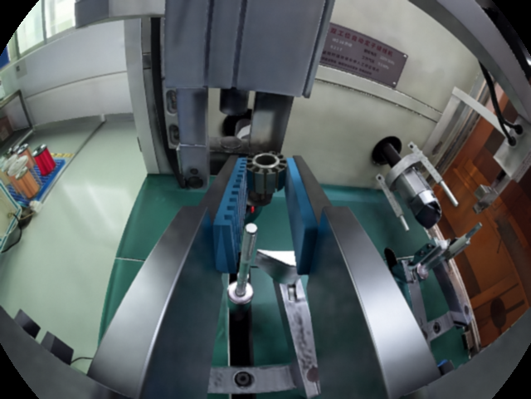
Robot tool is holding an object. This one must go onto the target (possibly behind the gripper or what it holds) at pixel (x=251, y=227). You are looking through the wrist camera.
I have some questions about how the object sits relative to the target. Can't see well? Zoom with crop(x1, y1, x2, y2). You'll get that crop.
crop(190, 140, 320, 270)
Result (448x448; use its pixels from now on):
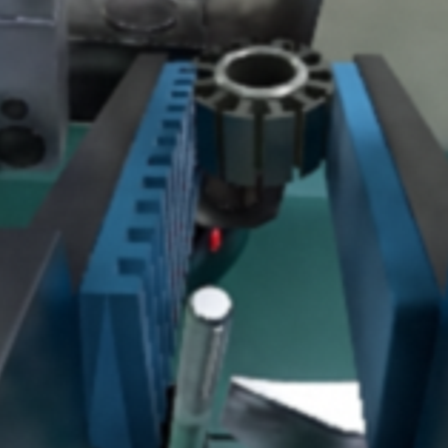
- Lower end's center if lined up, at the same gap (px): x=237, y=155
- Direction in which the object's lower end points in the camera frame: [0.00, 0.73, 0.68]
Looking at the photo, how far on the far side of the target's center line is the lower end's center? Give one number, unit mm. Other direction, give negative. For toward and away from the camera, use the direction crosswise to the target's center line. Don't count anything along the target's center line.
+2.5
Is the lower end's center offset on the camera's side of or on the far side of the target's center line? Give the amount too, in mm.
Far side, 2.5 mm
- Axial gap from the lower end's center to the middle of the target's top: 31.7 mm
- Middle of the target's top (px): x=211, y=302
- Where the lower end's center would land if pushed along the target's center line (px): x=229, y=292
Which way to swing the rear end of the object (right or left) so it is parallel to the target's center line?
Right
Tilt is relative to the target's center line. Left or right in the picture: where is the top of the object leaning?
Left
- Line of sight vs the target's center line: 34.6°
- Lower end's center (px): x=260, y=146
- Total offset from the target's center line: 3.5 mm
